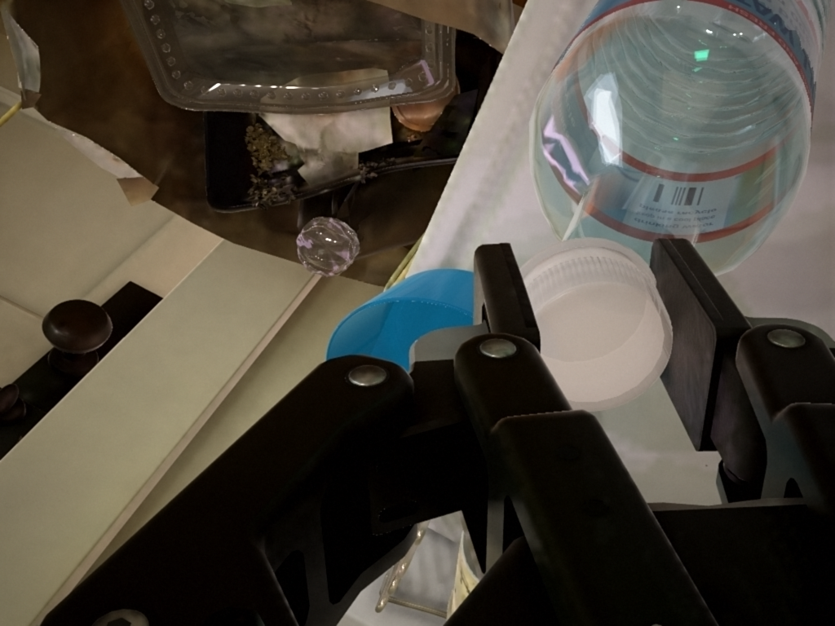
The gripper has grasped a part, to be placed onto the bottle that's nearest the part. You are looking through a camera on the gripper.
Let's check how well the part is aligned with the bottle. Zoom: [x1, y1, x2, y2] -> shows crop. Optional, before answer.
[470, 180, 730, 440]
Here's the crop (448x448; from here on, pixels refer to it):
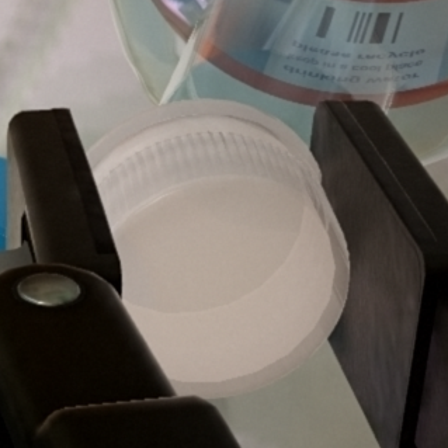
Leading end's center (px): (190, 218)
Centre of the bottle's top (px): (261, 145)
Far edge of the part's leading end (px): (159, 328)
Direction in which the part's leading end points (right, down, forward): [-0.02, -0.51, 0.86]
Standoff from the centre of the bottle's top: 16 mm
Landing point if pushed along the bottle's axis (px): (222, 139)

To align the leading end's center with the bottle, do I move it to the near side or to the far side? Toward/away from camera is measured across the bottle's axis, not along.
Near side

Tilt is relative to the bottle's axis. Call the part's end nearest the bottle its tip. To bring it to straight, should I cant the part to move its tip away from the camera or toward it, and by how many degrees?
Tip toward the camera, 12.3°

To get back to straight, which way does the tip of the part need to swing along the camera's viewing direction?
Toward the camera
